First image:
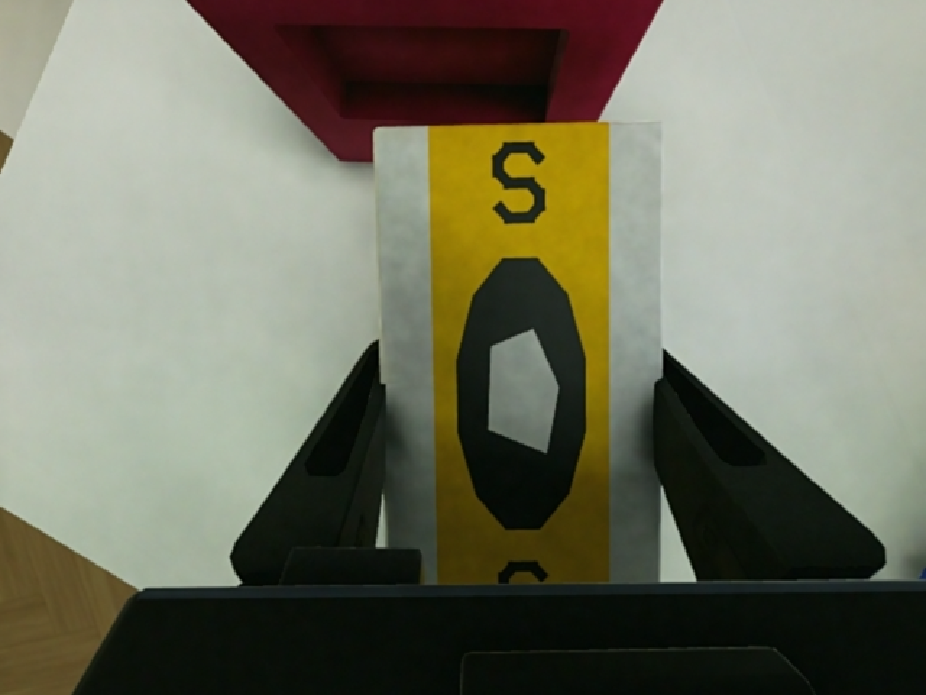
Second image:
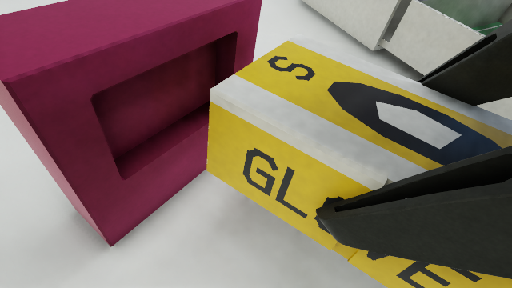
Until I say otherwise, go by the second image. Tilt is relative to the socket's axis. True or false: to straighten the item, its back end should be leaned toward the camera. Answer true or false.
true

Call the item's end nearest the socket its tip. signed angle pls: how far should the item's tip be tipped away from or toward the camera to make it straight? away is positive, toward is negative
+2°

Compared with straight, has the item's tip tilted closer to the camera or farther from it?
Closer to the camera.

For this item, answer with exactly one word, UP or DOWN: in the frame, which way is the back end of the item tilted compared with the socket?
UP

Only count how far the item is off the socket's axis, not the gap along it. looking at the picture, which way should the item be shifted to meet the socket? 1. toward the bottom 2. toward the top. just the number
1

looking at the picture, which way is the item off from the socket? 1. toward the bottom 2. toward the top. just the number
2

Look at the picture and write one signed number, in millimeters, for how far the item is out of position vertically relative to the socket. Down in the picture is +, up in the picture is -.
-20.1 mm

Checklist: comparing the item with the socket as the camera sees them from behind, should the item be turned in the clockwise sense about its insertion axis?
No

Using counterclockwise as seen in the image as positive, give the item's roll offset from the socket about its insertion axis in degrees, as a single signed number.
-3

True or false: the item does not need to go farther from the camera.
True

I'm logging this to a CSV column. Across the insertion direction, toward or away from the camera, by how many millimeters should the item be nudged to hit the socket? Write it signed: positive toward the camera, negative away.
13.4
